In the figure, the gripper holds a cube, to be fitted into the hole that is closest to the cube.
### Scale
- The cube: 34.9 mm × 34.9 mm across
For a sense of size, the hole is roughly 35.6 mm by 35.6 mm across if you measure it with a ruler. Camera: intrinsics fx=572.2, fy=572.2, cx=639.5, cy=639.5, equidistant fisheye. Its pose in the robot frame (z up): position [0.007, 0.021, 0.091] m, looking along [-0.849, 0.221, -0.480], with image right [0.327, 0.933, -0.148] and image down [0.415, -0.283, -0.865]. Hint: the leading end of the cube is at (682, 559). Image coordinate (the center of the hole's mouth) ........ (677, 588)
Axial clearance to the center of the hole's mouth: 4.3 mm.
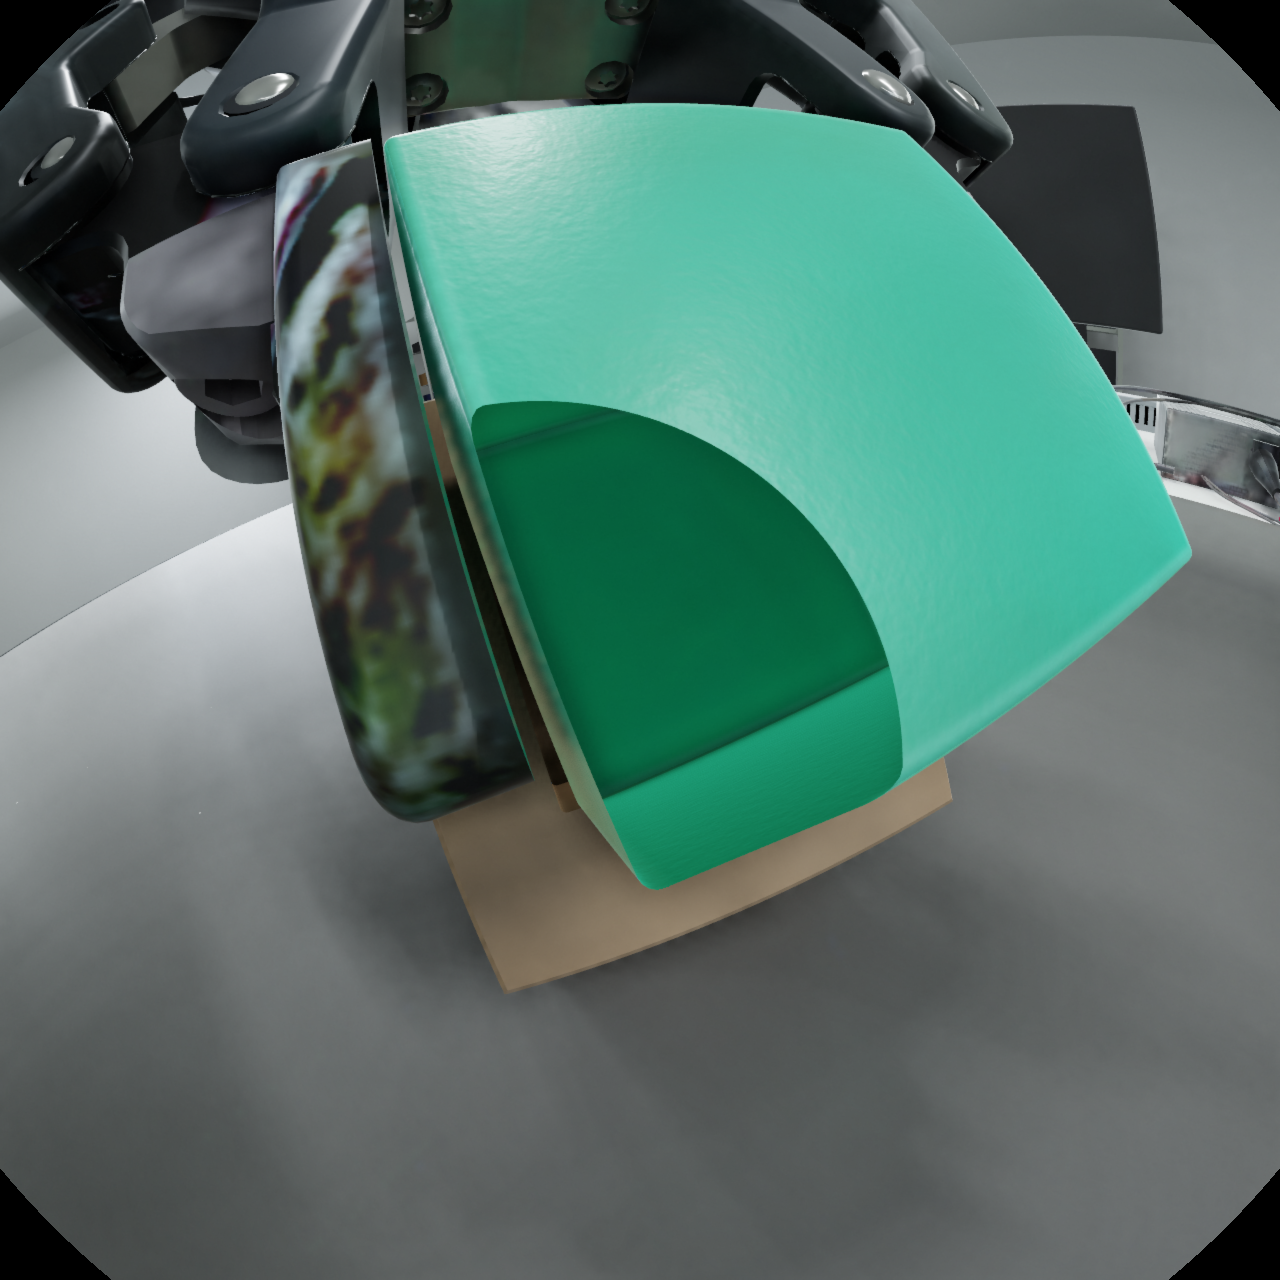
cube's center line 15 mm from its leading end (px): (732, 488)
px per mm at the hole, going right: 9.5
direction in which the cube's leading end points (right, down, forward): [-0.17, 0.21, 0.96]
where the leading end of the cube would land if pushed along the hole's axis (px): (671, 569)
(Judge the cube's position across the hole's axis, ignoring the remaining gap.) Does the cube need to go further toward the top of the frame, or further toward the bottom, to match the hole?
Further toward the bottom
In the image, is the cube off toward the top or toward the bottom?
Top
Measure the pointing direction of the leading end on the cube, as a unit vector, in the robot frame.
[-0.79, 0.00, -0.62]
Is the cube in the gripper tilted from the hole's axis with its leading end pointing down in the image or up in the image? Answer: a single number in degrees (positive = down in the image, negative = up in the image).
6
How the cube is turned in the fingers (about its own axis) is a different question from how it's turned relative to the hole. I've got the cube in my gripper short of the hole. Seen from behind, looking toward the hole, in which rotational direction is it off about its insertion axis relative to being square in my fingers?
Counter-clockwise
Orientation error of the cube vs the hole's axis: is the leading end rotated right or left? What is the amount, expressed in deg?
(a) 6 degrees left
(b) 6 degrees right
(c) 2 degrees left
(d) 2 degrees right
d
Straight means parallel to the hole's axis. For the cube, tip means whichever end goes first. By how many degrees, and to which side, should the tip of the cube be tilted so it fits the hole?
2° to the left
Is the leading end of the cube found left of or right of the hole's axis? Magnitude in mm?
left, 1 mm
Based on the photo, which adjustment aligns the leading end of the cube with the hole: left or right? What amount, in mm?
right, 1 mm
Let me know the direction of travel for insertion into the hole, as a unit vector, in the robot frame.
[-0.85, 0.00, -0.52]
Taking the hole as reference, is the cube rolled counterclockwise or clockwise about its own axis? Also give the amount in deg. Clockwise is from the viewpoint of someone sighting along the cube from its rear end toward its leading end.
counterclockwise, 4 degrees
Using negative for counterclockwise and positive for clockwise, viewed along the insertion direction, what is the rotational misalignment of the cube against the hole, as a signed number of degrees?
-4°
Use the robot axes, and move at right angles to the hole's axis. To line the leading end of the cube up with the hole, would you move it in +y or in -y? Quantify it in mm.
0 mm
